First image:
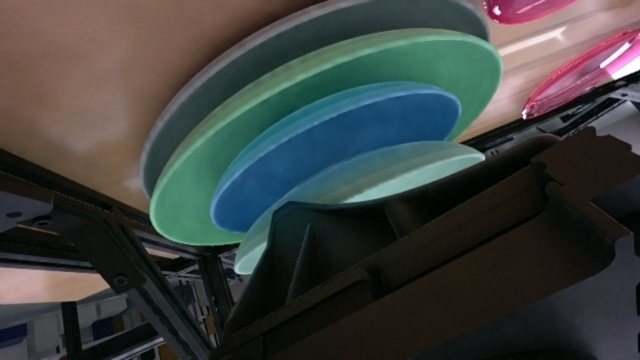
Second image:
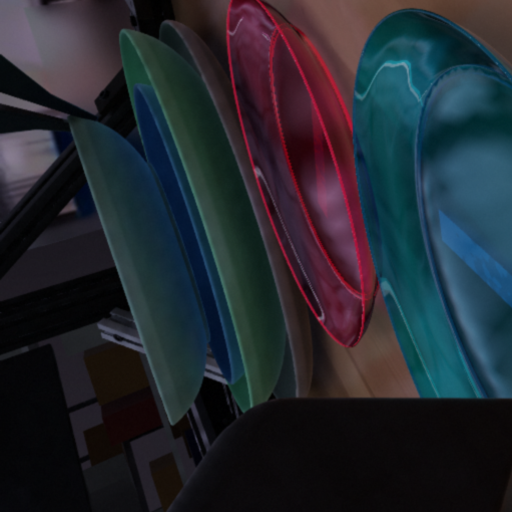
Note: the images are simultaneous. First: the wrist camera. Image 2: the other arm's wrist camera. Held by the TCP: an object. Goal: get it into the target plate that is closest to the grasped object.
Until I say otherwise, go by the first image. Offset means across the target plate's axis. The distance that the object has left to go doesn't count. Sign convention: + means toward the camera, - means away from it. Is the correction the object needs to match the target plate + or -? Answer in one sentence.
The correction is +.
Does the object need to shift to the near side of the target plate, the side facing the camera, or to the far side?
near
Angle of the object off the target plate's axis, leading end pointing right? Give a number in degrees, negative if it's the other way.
0
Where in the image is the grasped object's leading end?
[342, 185]
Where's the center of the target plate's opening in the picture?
[339, 179]
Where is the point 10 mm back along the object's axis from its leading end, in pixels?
[347, 196]
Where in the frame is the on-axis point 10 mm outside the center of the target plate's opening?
[344, 190]
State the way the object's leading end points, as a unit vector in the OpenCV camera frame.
[-0.39, -0.87, 0.31]
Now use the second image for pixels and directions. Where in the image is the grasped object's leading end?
[182, 251]
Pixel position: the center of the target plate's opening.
[182, 235]
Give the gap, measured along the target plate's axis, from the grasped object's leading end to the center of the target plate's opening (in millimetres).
2.5
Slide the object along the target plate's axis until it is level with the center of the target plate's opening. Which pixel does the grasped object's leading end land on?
[186, 250]
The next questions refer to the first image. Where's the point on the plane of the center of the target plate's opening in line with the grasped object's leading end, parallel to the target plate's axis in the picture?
[341, 183]
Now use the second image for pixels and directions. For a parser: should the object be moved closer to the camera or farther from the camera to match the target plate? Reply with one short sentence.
It should be moved closer to the camera.
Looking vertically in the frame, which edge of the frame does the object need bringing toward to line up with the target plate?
The top edge
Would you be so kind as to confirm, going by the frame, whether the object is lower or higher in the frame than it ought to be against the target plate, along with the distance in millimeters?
Lower, 10.1 mm
